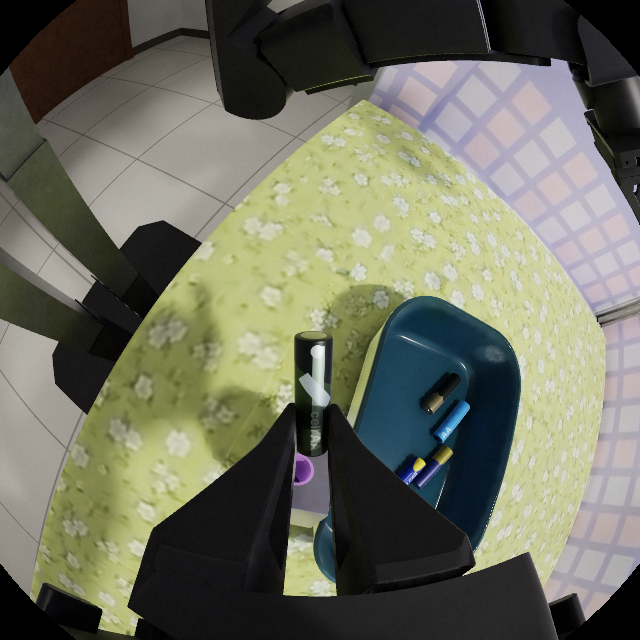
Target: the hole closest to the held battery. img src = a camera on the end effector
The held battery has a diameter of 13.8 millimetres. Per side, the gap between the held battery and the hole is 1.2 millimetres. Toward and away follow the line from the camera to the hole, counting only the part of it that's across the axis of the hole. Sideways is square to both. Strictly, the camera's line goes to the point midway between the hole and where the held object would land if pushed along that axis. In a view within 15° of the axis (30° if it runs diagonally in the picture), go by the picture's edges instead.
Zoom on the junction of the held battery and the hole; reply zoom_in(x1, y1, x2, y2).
zoom_in(210, 320, 420, 530)
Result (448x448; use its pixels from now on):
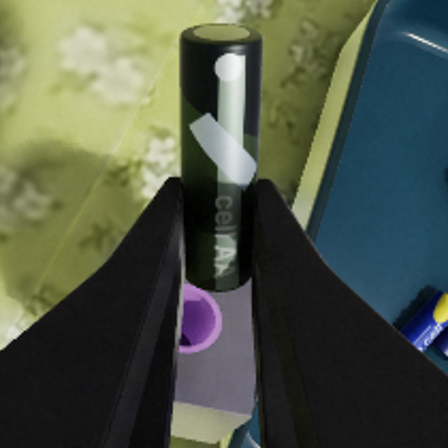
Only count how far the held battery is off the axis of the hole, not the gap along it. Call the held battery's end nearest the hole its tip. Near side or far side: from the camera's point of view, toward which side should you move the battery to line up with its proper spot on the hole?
Far side
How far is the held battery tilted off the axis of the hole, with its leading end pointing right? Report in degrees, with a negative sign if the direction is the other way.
21
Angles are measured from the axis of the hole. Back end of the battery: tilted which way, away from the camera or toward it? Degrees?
Away from the camera, 18°
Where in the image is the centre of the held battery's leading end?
[217, 277]
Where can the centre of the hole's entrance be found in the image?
[184, 317]
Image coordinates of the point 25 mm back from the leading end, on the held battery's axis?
[219, 169]
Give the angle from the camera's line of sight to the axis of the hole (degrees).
25°
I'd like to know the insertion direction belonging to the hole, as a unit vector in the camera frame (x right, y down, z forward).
[-0.26, 0.78, 0.57]
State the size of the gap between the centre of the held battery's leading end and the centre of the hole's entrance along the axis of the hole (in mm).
36.1 mm
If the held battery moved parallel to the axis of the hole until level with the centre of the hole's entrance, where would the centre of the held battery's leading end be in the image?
[182, 337]
